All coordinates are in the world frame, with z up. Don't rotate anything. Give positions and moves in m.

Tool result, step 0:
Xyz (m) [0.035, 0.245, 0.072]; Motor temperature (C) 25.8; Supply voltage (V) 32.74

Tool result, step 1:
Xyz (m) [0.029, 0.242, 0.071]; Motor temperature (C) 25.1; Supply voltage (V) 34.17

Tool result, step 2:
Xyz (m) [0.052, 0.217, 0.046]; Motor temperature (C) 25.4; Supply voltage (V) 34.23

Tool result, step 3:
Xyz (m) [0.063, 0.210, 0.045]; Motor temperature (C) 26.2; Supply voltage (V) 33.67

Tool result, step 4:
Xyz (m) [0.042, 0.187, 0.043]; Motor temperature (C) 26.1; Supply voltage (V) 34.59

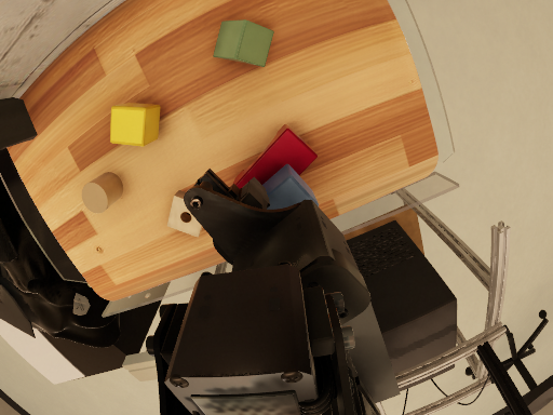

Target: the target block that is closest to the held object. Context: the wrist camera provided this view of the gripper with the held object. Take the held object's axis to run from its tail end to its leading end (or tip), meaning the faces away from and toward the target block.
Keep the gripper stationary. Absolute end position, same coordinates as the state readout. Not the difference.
[0.042, 0.187, 0.043]

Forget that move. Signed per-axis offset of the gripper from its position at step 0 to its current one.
[0.007, -0.058, -0.029]
